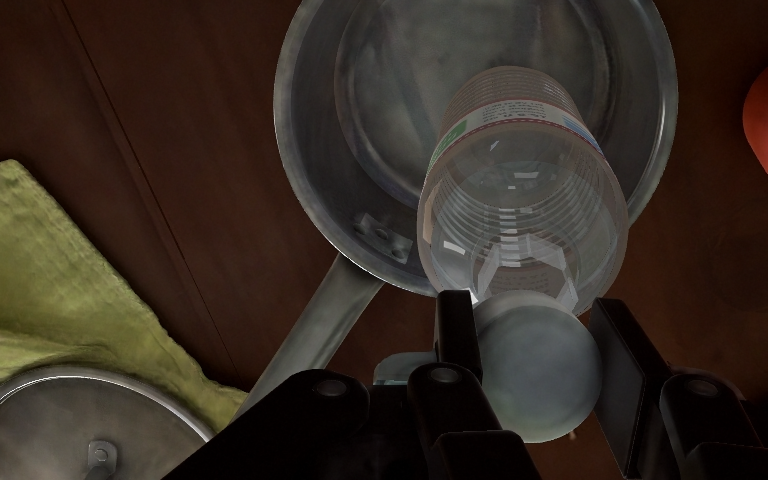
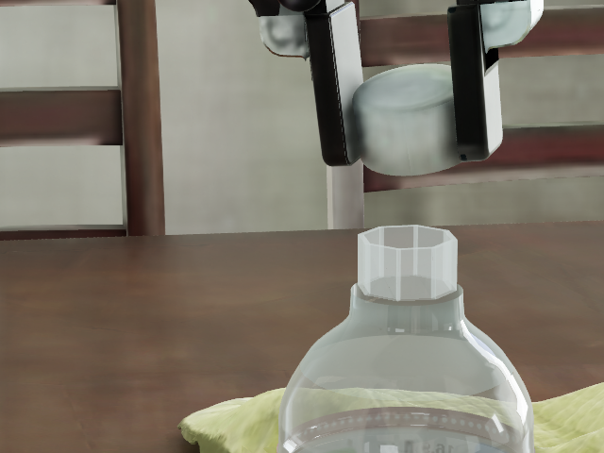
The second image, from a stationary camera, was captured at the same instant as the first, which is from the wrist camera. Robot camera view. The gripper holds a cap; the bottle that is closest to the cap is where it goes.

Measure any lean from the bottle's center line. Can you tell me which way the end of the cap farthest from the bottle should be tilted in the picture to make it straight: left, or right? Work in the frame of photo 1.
Left
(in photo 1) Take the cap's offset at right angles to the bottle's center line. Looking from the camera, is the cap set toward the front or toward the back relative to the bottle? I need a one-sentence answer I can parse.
It is set toward the back.
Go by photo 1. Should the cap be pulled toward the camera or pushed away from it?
pulled
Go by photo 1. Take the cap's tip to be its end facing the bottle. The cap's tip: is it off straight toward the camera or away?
Away, by 13°.
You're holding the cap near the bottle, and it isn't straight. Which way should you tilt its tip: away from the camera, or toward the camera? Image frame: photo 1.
toward
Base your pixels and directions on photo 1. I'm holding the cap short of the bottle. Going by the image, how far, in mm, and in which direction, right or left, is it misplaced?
3 mm, left
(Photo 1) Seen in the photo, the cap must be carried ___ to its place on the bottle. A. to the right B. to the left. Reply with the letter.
A
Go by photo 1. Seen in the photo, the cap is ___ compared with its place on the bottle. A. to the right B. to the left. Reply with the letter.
B
